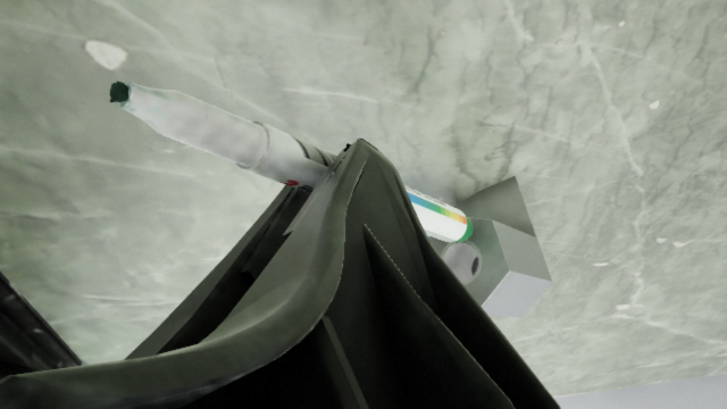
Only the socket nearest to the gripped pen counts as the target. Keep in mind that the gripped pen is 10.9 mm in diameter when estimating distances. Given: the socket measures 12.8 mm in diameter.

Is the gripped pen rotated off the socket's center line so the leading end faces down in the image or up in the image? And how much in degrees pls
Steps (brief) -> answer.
Leading end at (461, 229)
50 mm back along its center line: (382, 197)
If it were straight, that would be at (377, 200)
The difference has a component of 4.3 px up in the image
At about 3.81 px/mm, that's 4.3 / 3.81 = 1.1 mm
Its back end leans asin(1.1 / 50) = 1° that way, so its leading end points down in the image
Final answer: 1 degree down

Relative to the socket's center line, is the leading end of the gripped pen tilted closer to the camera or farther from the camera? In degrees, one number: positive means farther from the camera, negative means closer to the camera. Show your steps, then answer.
Leading end at (461, 229)
50 mm back along its center line: (382, 197)
If it were straight, that would be at (377, 200)
The difference has a component of 3.4 px closer to the camera
At about 3.13 px/mm, that's 3.4 / 3.13 = 1.1 mm
Its back end leans asin(1.1 / 50) = 1° that way, so its leading end points farther from the camera
Final answer: 1

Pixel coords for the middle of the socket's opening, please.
(460, 262)

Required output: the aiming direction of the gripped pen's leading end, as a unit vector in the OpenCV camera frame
[0.54, 0.20, 0.82]

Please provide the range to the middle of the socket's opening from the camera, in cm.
20.9 cm

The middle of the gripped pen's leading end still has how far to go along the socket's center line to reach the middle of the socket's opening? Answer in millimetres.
2.3 mm

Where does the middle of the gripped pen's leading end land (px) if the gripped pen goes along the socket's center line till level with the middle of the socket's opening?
(464, 230)
